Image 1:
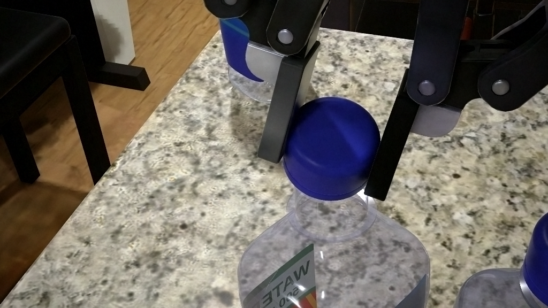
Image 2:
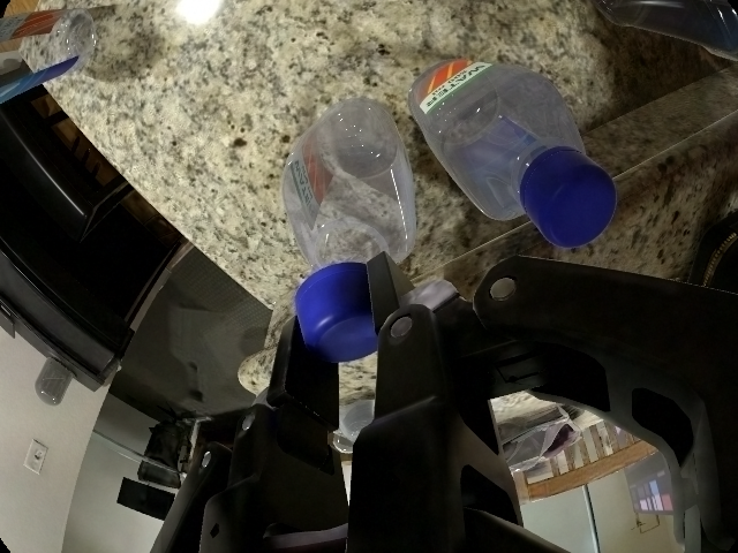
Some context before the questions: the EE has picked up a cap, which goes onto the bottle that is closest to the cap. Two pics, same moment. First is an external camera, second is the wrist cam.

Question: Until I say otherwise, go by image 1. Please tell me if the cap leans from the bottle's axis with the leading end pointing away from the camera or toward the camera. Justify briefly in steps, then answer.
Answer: Leading end at [327, 160]
10 mm back along its center line: [331, 145]
If it were straight, that would be at [327, 137]
The difference has a component of 5.9 px toward the camera
At about 1.95 px/mm, that's 5.9 / 1.95 = 3.0 mm
Its tail end leans asin(3.0 / 10) = 17° that way, so its leading end points away from the camera
Final answer: Away
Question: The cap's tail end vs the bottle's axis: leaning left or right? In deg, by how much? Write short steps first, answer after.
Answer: Leading end at [327, 160]
10 mm back along its center line: [331, 145]
If it were straight, that would be at [327, 137]
The difference has a component of 4.2 px right
At about 3.07 px/mm, that's 4.2 / 3.07 = 1.4 mm
Its tail end leans asin(1.4 / 10) = 8° that way, so its leading end points left
Final answer: 8° right
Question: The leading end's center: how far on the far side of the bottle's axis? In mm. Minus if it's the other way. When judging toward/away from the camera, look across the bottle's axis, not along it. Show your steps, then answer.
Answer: Image 1: leading end at [327, 160], bottle at [331, 177]
Image 2: leading end at [339, 295], bottle at [345, 281]
Let g be the gap along the axis, d the offset away from image 1's camera, and s the offset to the right in image 1
s ≈ -1.1 mm
In image 1 it looks 5.8 mm out along the axis: 0.74 g + 0.68 d = 5.8
In image 2 it looks 5.0 mm out along the axis: 0.68 g - 0.39 d - 0.62 s = 5.0
Solving: g = 6.9 mm, d = 1.0 mm
Final answer: 1.0
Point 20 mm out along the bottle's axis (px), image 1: [330, 132]
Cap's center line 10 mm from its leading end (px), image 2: [348, 318]
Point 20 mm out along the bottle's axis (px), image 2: [341, 325]
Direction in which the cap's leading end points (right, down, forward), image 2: [-0.32, -0.69, 0.65]
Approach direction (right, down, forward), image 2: [0.00, -0.67, 0.74]
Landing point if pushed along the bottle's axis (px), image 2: [341, 281]
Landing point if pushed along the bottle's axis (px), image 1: [327, 175]
